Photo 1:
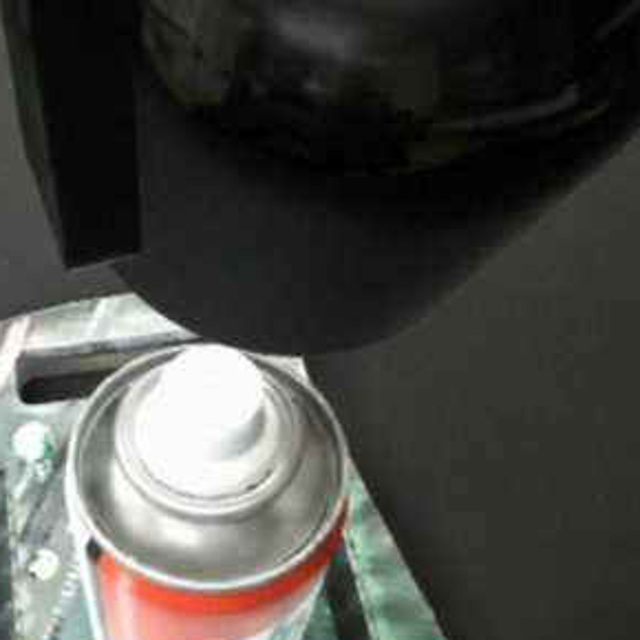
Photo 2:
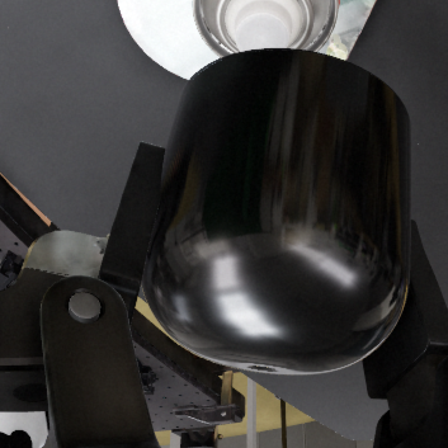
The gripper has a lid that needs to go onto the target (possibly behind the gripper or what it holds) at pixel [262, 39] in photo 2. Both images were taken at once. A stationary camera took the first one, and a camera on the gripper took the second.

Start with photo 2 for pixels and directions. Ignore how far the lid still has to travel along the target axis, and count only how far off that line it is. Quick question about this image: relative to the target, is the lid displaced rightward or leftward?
It's displaced rightward.
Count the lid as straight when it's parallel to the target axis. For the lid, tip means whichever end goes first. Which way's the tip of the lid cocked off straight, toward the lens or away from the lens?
Toward
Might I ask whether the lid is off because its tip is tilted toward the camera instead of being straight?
Yes
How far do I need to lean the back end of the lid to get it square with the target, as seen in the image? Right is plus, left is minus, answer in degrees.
7°
